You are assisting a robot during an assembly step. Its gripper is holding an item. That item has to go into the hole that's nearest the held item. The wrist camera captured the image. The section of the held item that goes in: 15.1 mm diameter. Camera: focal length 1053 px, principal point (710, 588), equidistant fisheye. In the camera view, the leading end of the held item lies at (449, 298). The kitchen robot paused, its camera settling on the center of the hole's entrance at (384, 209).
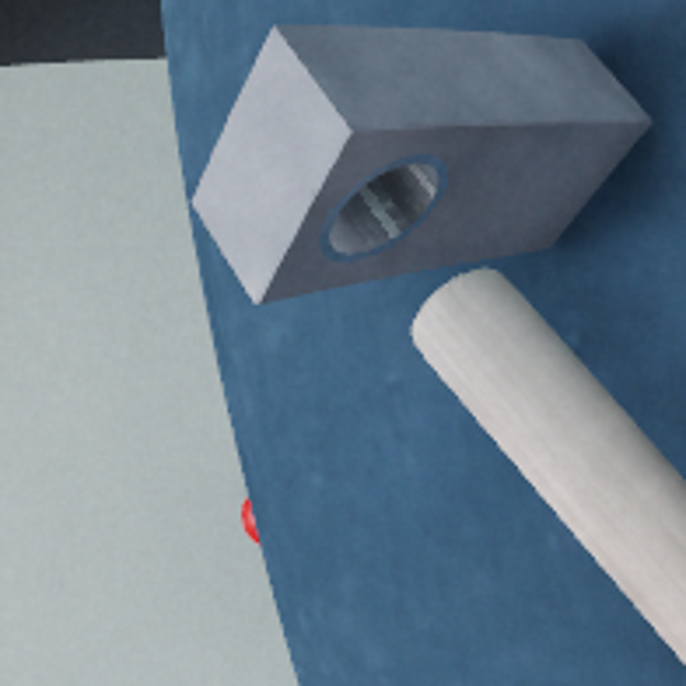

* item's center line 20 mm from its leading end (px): (542, 412)
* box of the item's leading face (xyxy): [406, 262, 491, 334]
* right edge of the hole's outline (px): (436, 172)
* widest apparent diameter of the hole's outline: 128 px
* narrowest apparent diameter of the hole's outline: 60 px
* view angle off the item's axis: 70 degrees
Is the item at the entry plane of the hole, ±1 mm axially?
no
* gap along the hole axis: 16 mm
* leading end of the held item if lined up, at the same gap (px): (446, 293)
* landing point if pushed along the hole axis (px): (388, 215)
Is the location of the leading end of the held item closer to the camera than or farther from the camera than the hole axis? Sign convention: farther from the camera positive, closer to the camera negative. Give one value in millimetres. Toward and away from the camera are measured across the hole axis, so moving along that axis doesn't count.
2
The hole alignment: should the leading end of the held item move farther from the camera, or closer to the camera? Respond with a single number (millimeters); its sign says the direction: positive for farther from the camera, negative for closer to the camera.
-2
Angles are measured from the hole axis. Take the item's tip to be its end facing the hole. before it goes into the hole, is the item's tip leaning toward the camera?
yes
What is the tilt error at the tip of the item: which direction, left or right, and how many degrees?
Left, 3°
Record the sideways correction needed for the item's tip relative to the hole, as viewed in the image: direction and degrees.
Right, 3°
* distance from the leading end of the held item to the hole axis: 2 mm
